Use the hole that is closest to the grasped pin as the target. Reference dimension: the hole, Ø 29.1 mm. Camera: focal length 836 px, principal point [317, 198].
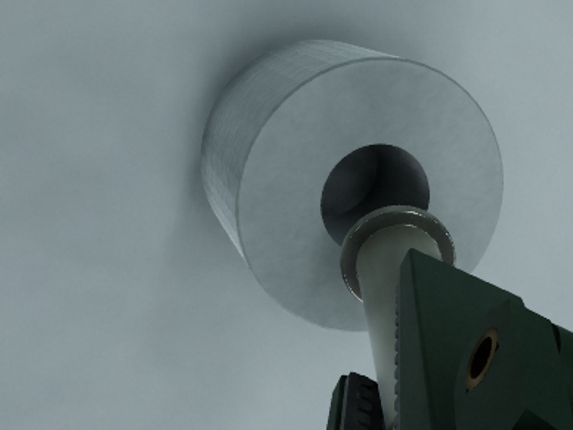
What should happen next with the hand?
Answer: Tilt the grasped pin's back end 14° right and 8° up in the image, pivoting on its leading end. Move the grasped pin 1 mm right and 9 mm up in the image. Then guide it straight in.
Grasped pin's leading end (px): [396, 256]
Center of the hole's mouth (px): [376, 200]
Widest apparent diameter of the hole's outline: 116 px
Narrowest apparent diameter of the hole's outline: 104 px
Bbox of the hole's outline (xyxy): [321, 144, 429, 256]
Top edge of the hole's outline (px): [377, 143]
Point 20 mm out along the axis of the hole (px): [406, 223]
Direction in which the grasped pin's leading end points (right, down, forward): [-0.04, -0.39, 0.92]
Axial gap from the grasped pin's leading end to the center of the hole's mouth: 17 mm
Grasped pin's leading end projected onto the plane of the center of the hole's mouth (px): [371, 235]
